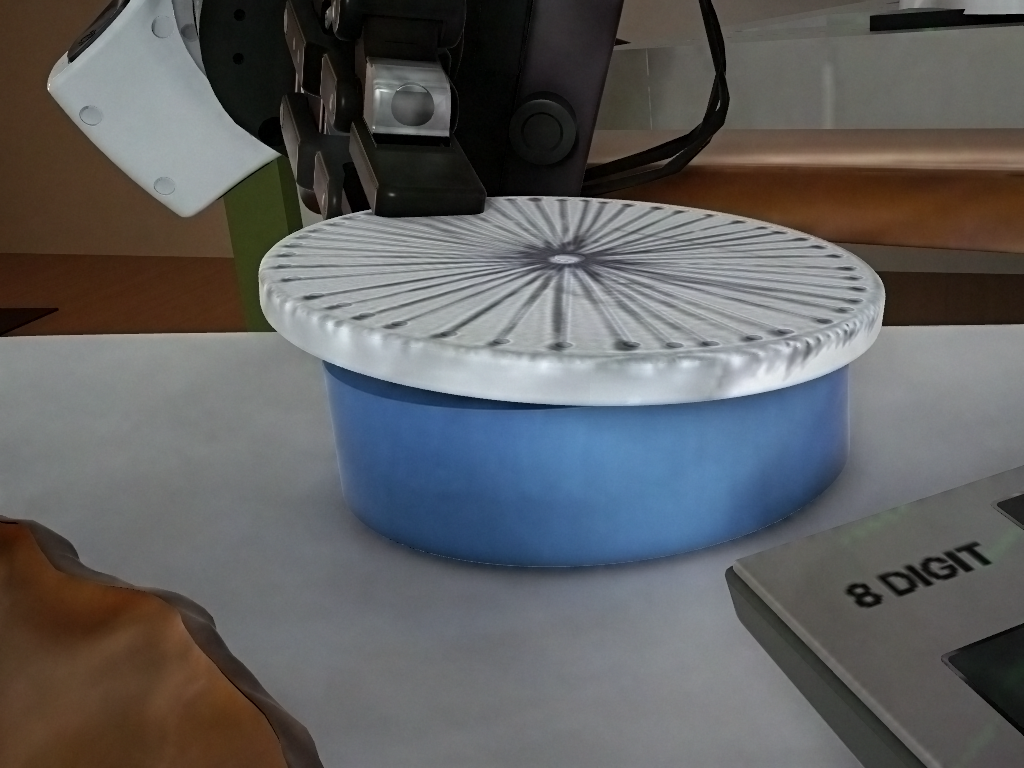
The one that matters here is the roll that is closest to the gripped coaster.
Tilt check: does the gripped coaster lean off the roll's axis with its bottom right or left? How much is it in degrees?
Left, 7°

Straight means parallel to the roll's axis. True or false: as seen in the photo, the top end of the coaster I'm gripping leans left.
False

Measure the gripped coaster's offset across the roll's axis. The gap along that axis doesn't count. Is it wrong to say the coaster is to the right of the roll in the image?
Yes

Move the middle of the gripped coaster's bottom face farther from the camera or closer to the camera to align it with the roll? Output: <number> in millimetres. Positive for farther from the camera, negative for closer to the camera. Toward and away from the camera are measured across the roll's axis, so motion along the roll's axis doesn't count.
16

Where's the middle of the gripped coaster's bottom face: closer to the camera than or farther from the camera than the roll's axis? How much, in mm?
Closer, 16 mm

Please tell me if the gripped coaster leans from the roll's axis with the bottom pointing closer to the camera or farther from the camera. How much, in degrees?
Farther, 2°

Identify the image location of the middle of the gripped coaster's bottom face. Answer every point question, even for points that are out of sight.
x=567, y=301

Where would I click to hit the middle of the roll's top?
x=580, y=320

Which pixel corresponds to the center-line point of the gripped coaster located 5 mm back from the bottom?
x=569, y=273

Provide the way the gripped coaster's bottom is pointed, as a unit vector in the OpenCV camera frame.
[-0.02, 0.93, 0.35]

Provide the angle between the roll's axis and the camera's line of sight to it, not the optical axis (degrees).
74°

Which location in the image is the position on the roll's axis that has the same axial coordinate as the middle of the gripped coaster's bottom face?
x=577, y=278

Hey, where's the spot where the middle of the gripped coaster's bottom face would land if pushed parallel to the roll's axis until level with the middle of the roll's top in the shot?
x=571, y=345
